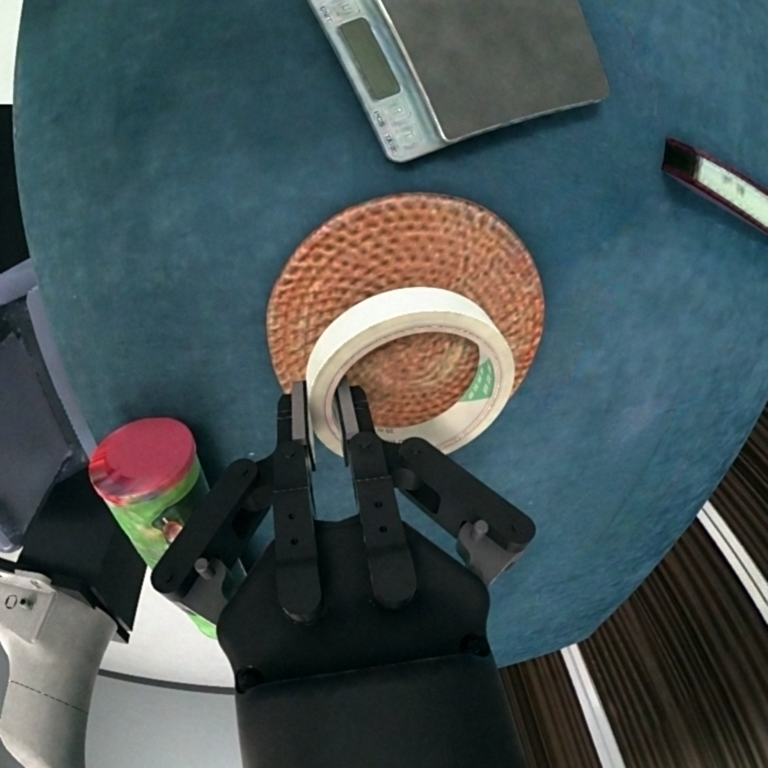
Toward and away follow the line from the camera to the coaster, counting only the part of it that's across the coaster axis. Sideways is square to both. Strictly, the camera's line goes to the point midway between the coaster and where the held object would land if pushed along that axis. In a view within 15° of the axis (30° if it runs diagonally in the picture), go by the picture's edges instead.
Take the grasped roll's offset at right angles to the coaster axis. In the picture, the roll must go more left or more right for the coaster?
More right
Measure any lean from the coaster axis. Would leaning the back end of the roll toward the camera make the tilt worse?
No
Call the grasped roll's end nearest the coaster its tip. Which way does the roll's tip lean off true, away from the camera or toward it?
Toward
